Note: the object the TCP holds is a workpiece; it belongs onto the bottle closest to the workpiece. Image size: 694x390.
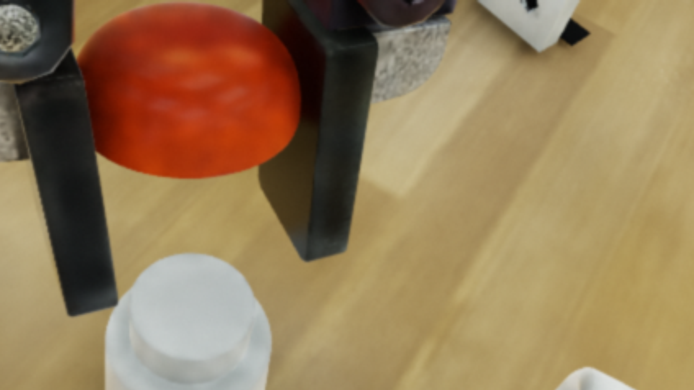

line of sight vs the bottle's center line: 31.3°
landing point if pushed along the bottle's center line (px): [181, 273]
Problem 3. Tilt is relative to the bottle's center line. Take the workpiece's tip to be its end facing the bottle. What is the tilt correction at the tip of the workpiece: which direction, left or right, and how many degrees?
Left, 4.8°
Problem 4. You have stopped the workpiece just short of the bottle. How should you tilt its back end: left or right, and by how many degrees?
Right, 4.8°
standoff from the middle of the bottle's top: 39.5 mm
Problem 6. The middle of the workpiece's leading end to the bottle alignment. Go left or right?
right
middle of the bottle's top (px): [193, 302]
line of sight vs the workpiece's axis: 56.8°
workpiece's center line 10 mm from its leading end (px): [186, 44]
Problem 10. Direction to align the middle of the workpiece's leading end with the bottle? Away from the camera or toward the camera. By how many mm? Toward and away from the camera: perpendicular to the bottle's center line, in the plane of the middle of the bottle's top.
toward, 6.0 mm
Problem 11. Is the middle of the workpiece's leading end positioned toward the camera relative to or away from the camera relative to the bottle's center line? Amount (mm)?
away, 6.0 mm
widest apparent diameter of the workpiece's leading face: 224 px
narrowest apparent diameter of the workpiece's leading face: 125 px
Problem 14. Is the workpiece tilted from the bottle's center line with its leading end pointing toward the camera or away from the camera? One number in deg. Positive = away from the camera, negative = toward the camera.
-11.6
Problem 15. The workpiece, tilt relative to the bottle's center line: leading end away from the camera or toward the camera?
toward
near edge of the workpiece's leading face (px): [182, 181]
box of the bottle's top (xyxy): [129, 251, 254, 358]
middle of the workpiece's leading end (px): [189, 113]
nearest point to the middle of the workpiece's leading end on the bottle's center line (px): [205, 147]
